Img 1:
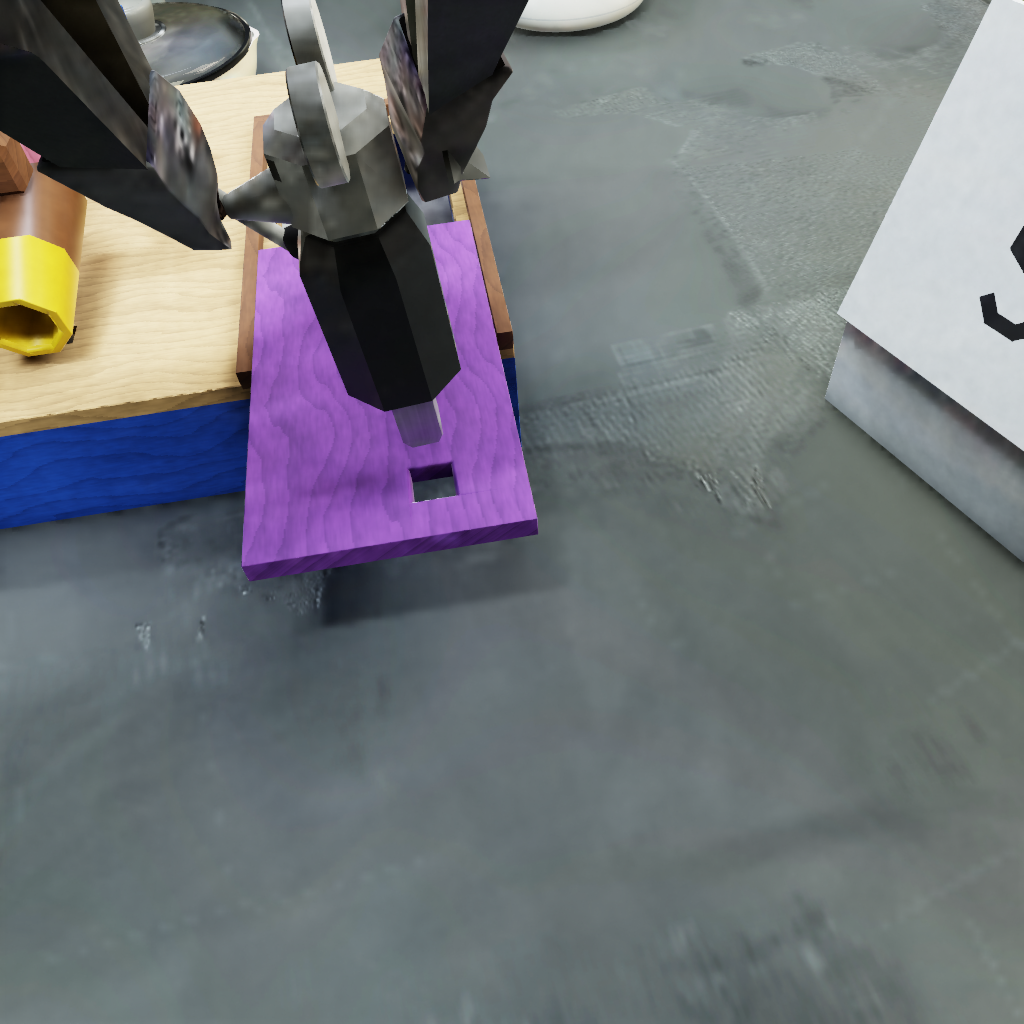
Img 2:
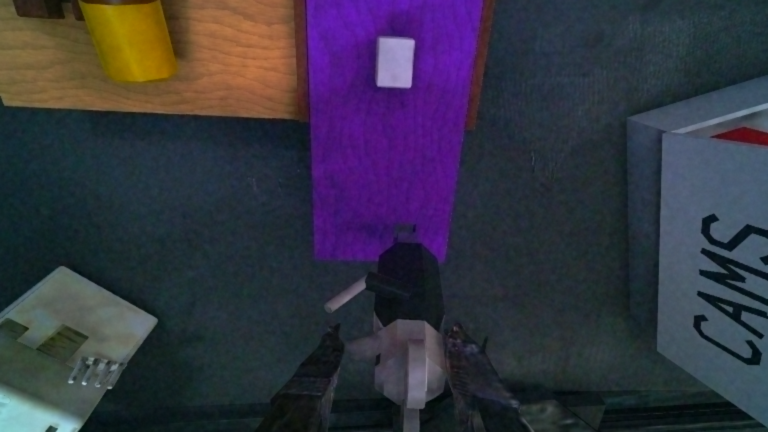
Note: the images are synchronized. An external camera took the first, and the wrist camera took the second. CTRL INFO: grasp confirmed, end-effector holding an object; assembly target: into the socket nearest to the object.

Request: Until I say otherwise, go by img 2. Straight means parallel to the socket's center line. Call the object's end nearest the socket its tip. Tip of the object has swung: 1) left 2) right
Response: 2

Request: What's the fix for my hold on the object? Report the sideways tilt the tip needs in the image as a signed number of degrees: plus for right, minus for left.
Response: -5°

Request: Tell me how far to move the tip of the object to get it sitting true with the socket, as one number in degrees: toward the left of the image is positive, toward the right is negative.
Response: 5°

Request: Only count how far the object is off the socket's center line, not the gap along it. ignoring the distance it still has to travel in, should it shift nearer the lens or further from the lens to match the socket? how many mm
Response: further from the lens, 4.5 mm

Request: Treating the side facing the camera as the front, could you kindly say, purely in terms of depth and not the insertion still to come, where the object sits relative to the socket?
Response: In front of it

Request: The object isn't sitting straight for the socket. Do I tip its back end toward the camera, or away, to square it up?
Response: Toward

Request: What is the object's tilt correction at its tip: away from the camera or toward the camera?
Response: The tip needs 2° away from the camera.

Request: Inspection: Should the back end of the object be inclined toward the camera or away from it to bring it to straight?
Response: The back end should be inclined 2° toward the camera.

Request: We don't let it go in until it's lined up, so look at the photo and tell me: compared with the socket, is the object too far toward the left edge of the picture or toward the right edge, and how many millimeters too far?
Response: Toward the right edge, 1.2 mm
